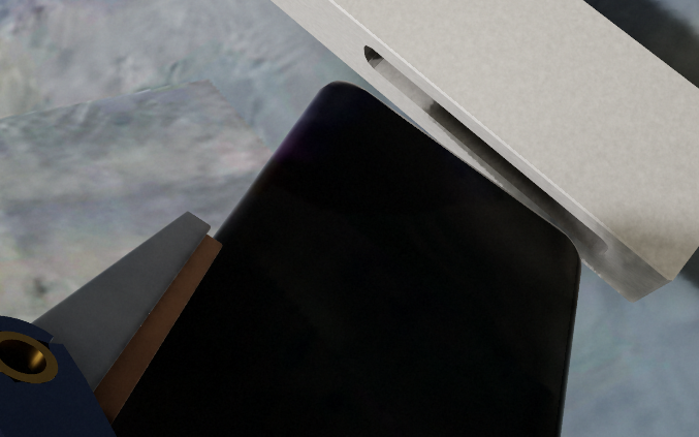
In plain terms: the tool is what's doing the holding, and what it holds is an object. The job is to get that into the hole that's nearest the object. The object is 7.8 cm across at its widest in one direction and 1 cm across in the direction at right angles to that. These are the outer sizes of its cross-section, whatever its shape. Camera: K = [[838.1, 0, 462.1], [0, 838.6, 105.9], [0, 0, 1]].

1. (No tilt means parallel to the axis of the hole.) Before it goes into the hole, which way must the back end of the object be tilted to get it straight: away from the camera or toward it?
The back end must be tilted 41° away from the camera.

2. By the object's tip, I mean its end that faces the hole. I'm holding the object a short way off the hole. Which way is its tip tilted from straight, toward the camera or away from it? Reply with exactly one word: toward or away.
away

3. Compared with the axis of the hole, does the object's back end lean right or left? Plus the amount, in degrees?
right, 13°

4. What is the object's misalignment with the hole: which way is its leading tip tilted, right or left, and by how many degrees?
Left, 13 degrees

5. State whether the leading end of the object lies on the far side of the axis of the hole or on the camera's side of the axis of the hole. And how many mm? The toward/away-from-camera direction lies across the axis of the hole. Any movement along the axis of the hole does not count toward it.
camera's side, 2 mm

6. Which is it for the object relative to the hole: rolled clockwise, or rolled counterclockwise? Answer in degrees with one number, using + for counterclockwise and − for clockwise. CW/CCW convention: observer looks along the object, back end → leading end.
-14

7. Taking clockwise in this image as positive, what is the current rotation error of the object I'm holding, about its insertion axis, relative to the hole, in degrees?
+14°

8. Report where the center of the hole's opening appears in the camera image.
(480, 148)

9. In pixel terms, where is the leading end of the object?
(456, 168)

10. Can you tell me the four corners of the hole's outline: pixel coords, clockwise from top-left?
(362, 40), (611, 247), (600, 257), (365, 61)

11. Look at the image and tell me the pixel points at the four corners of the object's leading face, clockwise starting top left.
(351, 75), (575, 236), (554, 255), (333, 98)

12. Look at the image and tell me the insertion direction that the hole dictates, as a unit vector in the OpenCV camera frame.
[0.65, -0.69, 0.31]

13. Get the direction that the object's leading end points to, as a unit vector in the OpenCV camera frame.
[0.20, -0.49, 0.85]

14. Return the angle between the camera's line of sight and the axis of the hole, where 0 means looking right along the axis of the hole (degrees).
73°

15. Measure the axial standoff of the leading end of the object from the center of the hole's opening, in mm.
9 mm

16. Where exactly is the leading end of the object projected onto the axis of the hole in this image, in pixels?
(458, 173)

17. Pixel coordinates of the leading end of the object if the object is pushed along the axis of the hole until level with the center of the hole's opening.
(478, 143)

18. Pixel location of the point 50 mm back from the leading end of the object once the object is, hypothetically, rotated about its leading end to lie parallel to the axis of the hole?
(316, 322)

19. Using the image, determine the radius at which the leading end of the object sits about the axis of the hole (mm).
2 mm
